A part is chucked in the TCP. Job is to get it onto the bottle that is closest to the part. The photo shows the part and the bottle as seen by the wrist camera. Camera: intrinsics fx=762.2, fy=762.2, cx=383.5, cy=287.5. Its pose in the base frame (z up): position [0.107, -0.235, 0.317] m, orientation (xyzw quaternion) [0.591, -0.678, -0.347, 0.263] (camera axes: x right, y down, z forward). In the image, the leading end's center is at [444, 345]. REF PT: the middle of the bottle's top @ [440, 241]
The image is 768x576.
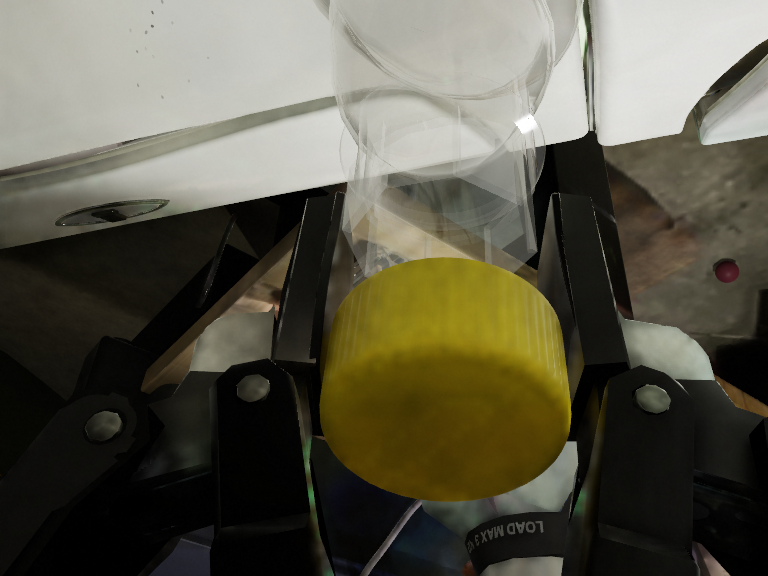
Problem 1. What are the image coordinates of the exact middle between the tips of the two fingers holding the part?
[444, 228]
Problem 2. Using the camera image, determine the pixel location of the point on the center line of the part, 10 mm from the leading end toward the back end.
[444, 395]
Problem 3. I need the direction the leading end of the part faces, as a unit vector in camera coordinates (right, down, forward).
[0.07, -0.66, 0.75]
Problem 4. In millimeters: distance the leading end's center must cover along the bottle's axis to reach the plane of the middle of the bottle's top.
11.3 mm
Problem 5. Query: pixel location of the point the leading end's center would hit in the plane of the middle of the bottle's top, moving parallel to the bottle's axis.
[445, 287]
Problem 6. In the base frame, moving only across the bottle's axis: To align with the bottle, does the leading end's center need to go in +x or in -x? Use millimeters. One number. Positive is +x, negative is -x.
11.1
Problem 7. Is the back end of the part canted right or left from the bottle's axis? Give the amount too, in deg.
0 deg
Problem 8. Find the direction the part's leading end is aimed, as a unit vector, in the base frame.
[-0.18, 0.01, -0.98]
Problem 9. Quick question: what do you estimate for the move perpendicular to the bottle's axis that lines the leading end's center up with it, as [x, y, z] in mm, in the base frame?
[11.1, -0.4, 0.0]
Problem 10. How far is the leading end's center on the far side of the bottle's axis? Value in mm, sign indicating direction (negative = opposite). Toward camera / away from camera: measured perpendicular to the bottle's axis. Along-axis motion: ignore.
11.1
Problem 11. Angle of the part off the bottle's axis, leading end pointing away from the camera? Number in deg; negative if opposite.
11
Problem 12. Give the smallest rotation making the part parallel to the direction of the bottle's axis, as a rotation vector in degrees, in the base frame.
[-1, -10, 0]
